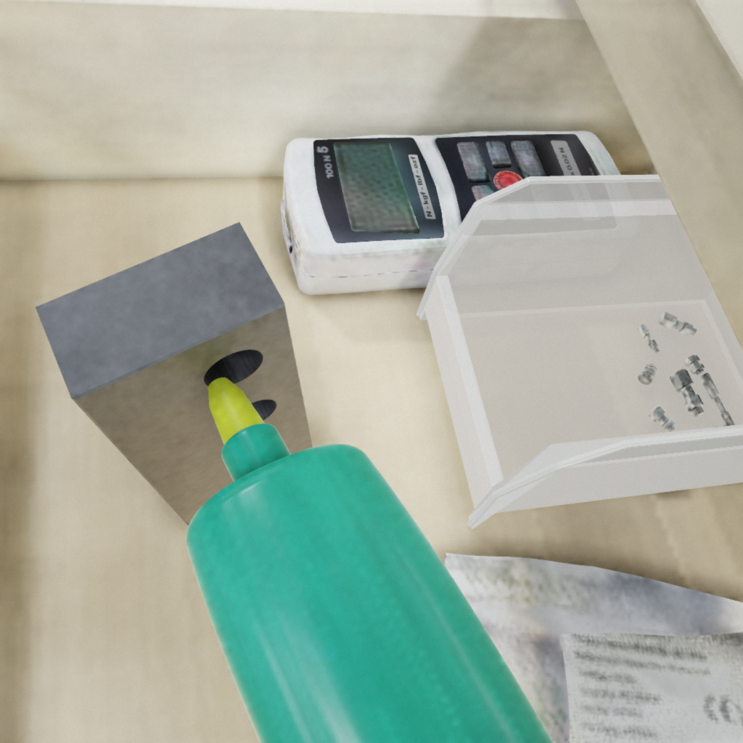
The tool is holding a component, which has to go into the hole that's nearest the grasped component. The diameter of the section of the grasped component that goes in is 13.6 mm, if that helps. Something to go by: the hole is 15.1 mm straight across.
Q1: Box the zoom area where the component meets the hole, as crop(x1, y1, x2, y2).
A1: crop(90, 290, 410, 610)
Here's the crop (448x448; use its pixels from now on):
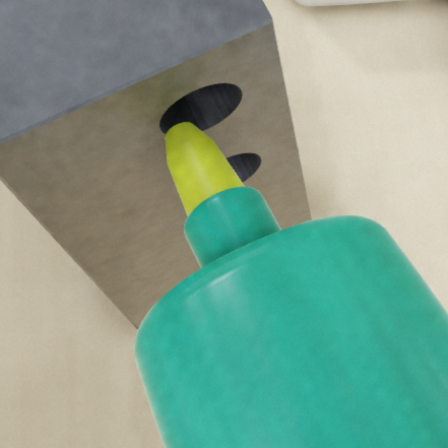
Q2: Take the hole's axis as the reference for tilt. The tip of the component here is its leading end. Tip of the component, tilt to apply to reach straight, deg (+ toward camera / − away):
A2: 5°
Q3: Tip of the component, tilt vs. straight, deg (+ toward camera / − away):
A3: -5°
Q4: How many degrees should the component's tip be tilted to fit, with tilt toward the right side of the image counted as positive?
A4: 2°
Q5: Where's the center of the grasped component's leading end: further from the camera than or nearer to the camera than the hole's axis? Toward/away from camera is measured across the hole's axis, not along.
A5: Nearer
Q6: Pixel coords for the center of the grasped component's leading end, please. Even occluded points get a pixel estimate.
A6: (179, 131)
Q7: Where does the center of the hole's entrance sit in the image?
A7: (201, 110)
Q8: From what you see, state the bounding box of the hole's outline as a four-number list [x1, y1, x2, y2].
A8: [159, 83, 242, 136]
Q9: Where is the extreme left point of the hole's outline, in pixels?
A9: (160, 129)
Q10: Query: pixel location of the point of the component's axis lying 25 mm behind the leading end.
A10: (243, 252)
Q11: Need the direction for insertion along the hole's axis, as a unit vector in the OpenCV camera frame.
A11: [-0.47, -0.80, 0.37]
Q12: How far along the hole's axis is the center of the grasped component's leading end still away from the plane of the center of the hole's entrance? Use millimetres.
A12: 2.8 mm
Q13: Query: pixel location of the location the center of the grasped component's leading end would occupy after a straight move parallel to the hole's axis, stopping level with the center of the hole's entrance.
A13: (172, 117)
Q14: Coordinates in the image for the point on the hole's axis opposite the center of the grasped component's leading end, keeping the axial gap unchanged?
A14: (208, 123)
